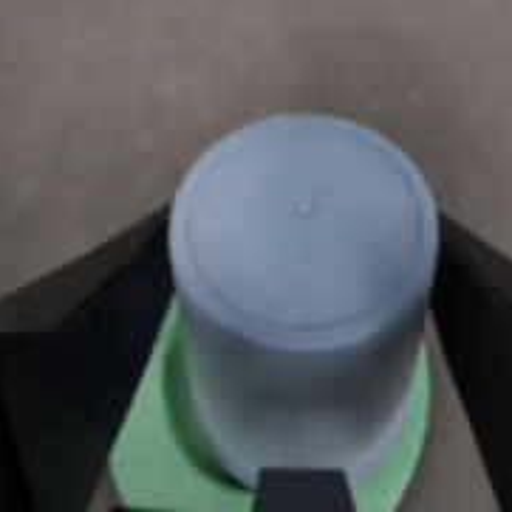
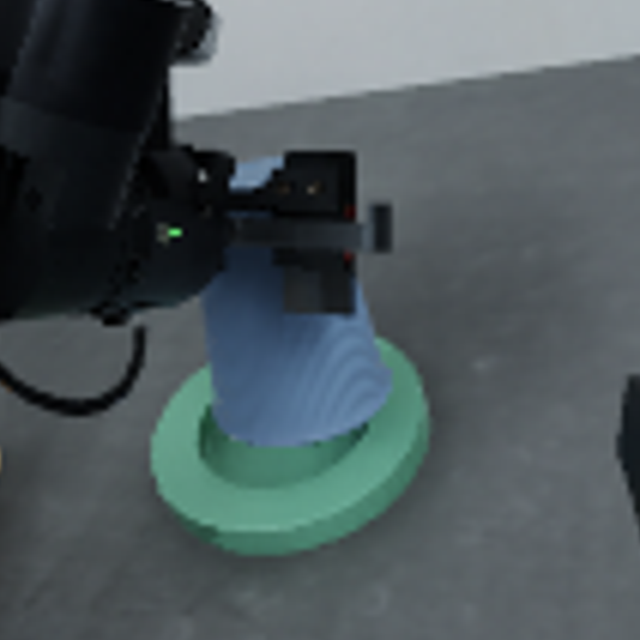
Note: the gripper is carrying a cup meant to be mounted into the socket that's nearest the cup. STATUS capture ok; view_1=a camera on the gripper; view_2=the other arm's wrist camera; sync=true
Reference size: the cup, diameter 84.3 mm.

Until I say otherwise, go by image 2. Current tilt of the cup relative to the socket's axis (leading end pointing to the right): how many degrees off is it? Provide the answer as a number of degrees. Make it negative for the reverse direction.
-7

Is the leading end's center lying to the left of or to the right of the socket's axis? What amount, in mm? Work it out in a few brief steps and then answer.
Leading end at (301, 395), socket at (283, 418)
Gap along the axis ≈ 16.5 mm
Pushed straight in, it lands at (310, 420)
Its miss has a component of 25.1 px to the right
Scale that way ≈ 2.11 px/mm
Offset = 25.1 / 2.11 = 11.9 mm
Answer: Right, 11.9 mm

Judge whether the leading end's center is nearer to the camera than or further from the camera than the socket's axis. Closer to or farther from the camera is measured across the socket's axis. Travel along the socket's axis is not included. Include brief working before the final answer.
Leading end at (301, 395), socket at (283, 418)
Gap along the axis ≈ 16.5 mm
Pushed straight in, it lands at (310, 420)
Its miss has a component of 11.5 px nearer to the camera
Scale that way ≈ 1.43 px/mm
Offset = 11.5 / 1.43 = 8.0 mm
Answer: Nearer

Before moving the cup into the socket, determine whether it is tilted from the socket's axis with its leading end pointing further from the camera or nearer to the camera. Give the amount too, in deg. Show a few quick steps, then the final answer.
If it were straight, the cup would be seen about 49° from end-on
It's seen about 59° from end-on
Its tail end leans 59 - 49 = 10° further from the camera, so its leading end points nearer to the camera
Answer: Nearer, 10°

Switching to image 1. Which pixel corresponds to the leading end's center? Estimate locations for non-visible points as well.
(302, 356)

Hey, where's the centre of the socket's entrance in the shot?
(268, 360)

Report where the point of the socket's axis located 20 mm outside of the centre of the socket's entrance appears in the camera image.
(264, 357)

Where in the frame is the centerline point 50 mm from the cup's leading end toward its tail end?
(302, 307)

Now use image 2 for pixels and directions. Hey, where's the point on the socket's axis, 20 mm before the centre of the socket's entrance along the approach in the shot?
(271, 388)

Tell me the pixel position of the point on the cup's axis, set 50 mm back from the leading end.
(280, 300)

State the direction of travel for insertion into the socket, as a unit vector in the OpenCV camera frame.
[0.31, 0.82, 0.48]

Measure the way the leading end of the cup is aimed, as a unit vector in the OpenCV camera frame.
[0.22, 0.92, 0.33]

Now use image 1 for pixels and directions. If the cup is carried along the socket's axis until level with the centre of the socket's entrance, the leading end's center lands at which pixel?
(302, 359)

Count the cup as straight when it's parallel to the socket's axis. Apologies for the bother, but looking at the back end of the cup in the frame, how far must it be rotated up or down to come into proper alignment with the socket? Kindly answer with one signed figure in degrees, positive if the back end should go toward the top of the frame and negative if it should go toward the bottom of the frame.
-12°
